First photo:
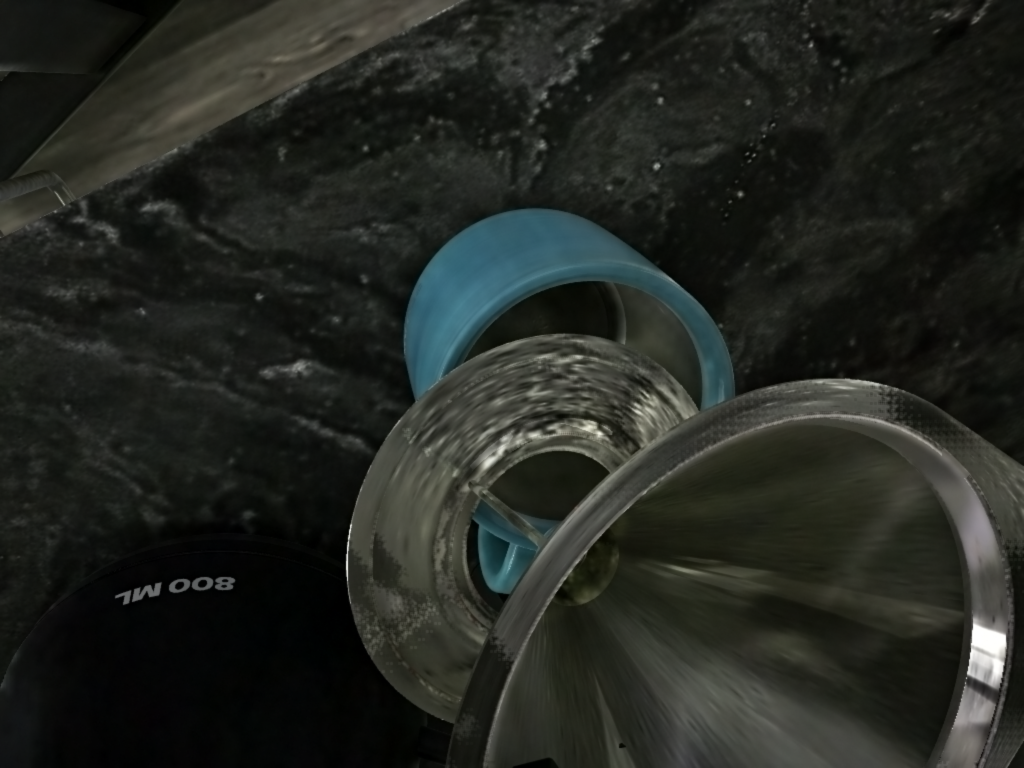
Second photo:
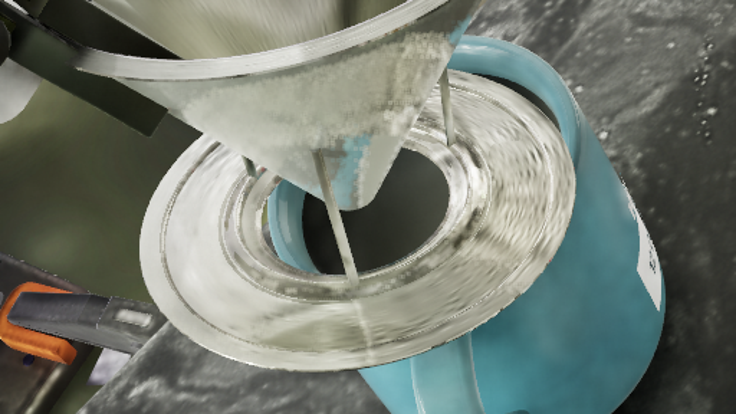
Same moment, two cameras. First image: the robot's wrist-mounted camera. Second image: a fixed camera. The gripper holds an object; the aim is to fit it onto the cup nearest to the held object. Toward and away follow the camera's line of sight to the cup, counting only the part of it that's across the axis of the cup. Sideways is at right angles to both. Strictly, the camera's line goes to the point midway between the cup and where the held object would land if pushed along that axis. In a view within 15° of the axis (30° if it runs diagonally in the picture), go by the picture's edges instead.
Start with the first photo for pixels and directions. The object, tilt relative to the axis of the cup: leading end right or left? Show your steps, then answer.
Leading end at x=548, y=536
50 mm back along its center line: x=666, y=628
If it were straight, that would be at x=606, y=672
The difference has a component of 73.4 px right
At about 5.33 px/mm, that's 73.4 / 5.33 = 13.8 mm
Its tail end leans asin(13.8 / 50) = 16° that way, so its leading end points left
Final answer: left

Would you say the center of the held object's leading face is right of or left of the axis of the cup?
left

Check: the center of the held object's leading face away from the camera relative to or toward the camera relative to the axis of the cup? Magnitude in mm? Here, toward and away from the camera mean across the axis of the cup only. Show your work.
The first photo: leading end at x=548, y=536, cup at x=587, y=418
The second photo: leading end at x=355, y=208, cup at x=417, y=164
Let g be the gap along the axis, d the offset away from the first photo's camera, and s the offset to the right in the first photo
s ≈ -22.7 mm
In the first photo it looks 18.2 mm out along the axis: 0.46 g + 0.88 d + 0.1 s = 18.2
In the second photo it looks -1.2 mm out along the axis: 0.67 g - 0.7 d + 0.24 s = -1.2
Solving: g = 19.8 mm, d = 12.9 mm
Final answer: 12.9 mm away

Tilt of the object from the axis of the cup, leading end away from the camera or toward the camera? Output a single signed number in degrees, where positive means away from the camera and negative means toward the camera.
1

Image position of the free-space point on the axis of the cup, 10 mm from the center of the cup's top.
x=598, y=433

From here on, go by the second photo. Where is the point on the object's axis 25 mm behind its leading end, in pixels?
x=333, y=124

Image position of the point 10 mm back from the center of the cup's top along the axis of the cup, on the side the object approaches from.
x=402, y=140

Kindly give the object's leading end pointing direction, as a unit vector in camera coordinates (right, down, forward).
[0.19, 0.73, 0.66]

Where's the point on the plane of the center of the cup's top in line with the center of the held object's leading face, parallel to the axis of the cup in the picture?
x=388, y=255

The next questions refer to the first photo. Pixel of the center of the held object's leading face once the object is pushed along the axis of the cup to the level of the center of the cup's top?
x=532, y=497
